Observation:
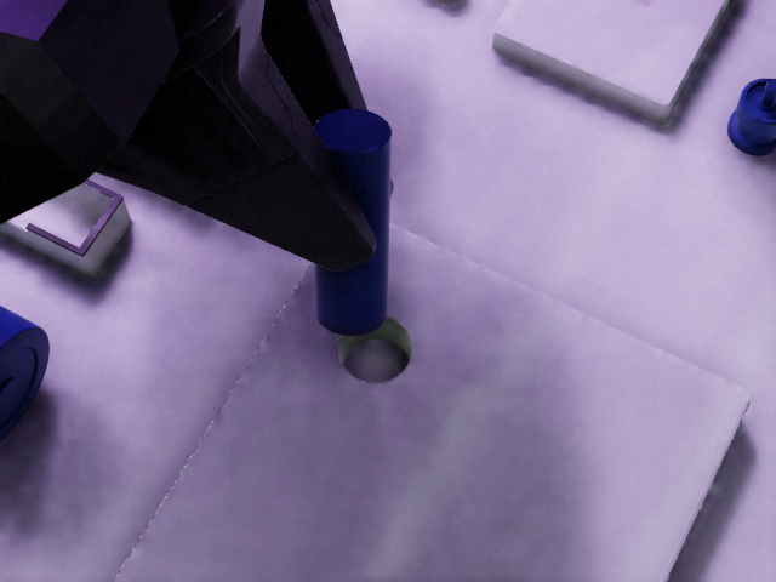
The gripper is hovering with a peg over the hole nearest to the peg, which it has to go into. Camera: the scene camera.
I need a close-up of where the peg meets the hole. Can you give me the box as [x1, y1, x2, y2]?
[100, 90, 550, 540]
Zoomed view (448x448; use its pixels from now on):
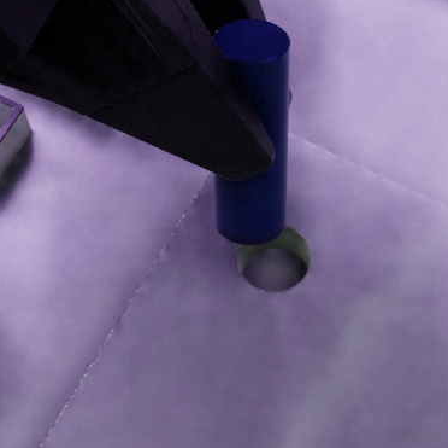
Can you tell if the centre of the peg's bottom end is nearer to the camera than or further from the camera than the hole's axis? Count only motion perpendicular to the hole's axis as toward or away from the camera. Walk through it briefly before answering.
Lower end at (250, 222), hole at (274, 258)
Gap along the axis ≈ 16.1 mm
Pushed straight in, it lands at (253, 251)
Its miss has a component of 8.2 px further from the camera
Scale that way ≈ 3.96 px/mm
Offset = 8.2 / 3.96 = 2.1 mm
So: Further
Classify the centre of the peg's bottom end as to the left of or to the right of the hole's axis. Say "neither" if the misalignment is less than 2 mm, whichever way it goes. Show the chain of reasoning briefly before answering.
Lower end at (250, 222), hole at (274, 258)
Gap along the axis ≈ 16.1 mm
Pushed straight in, it lands at (253, 251)
Its miss has a component of 20.2 px to the left
Scale that way ≈ 4.29 px/mm
Offset = 20.2 / 4.29 = 4.7 mm
So: Left
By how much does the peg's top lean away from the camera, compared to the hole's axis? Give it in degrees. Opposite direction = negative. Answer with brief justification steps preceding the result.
If it were straight, the peg would be seen about 24° from end-on
It's seen about 49° from end-on
Its top leans 49 - 24 = 25° further from the camera, so its lower end points nearer to the camera
So: 25
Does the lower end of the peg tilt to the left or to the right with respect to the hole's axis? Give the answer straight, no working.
Left
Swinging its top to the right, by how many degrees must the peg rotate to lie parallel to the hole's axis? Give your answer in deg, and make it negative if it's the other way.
-3
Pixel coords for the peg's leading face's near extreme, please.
(253, 246)
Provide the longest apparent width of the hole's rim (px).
72
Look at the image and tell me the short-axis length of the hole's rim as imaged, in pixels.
66
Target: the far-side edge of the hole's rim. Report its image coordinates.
(271, 224)
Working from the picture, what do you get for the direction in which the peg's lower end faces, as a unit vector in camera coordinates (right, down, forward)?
[-0.02, 0.76, 0.65]
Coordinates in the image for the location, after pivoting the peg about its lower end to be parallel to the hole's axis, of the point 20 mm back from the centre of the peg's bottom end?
(247, 183)
